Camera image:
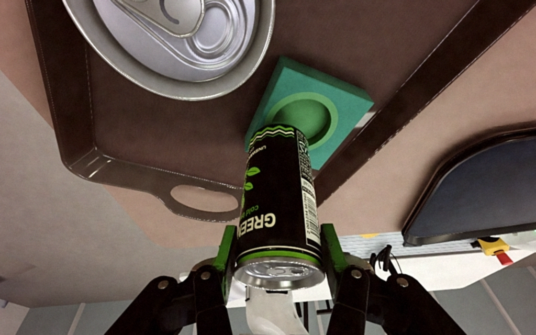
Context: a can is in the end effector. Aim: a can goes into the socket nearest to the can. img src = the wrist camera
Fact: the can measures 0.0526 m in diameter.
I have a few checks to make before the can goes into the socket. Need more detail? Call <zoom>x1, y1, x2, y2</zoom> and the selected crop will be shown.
<zoom>120, 10, 430, 320</zoom>
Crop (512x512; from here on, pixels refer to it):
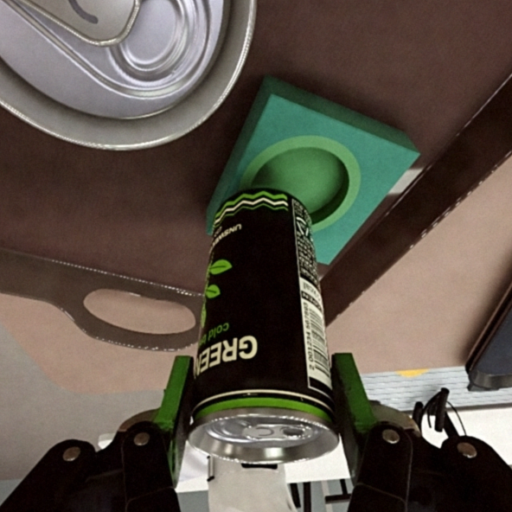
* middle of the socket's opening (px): (299, 191)
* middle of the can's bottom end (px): (262, 215)
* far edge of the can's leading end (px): (269, 242)
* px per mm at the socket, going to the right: 1.8
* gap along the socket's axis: 6 mm
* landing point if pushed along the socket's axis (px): (260, 208)
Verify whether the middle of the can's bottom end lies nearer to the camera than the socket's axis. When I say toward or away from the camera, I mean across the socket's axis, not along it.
no
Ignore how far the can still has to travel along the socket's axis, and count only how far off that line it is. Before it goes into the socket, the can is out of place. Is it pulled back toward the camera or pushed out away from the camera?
Pushed out
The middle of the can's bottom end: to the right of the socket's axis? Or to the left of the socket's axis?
left
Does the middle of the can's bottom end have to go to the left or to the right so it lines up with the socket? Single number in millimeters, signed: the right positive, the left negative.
23
